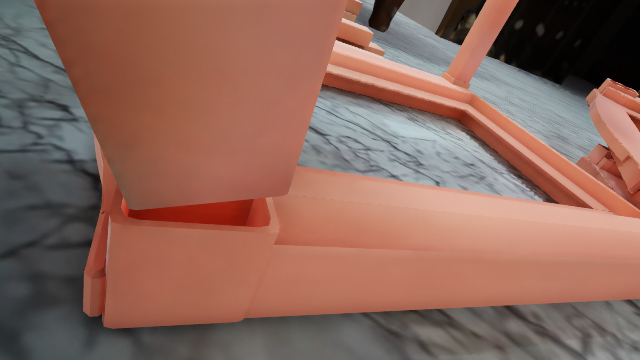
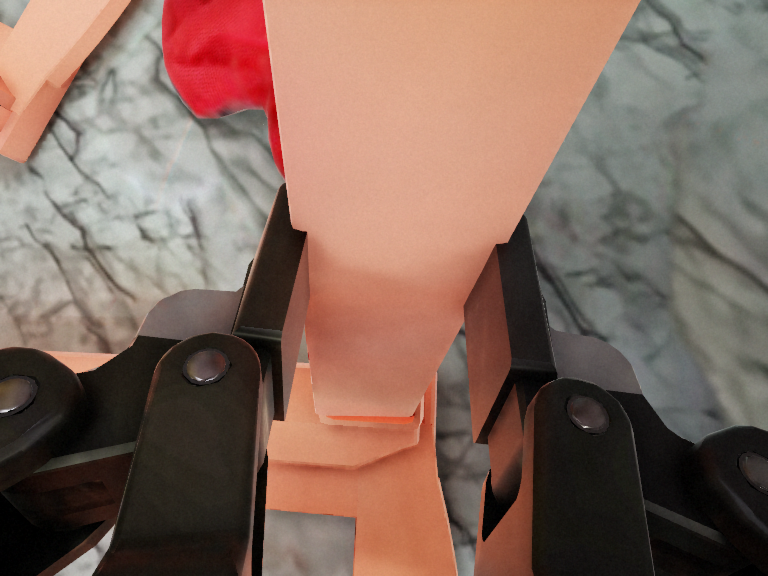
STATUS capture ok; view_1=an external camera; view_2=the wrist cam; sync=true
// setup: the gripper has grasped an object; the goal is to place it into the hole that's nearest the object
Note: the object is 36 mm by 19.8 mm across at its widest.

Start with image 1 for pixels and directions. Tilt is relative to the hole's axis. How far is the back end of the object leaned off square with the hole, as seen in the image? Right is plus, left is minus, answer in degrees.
-8°

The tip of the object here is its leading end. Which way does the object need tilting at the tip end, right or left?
Left

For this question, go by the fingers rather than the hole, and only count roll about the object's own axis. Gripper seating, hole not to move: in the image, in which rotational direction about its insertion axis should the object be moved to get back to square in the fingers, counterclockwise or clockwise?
Clockwise

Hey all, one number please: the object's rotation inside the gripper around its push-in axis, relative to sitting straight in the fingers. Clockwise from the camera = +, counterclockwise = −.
-6°

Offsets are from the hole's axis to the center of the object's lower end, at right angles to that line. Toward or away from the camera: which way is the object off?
Toward the camera

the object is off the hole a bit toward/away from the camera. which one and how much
toward, 3.3 mm

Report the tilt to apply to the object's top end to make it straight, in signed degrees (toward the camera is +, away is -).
-23°

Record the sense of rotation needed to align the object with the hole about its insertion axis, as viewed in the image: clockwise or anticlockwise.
clockwise
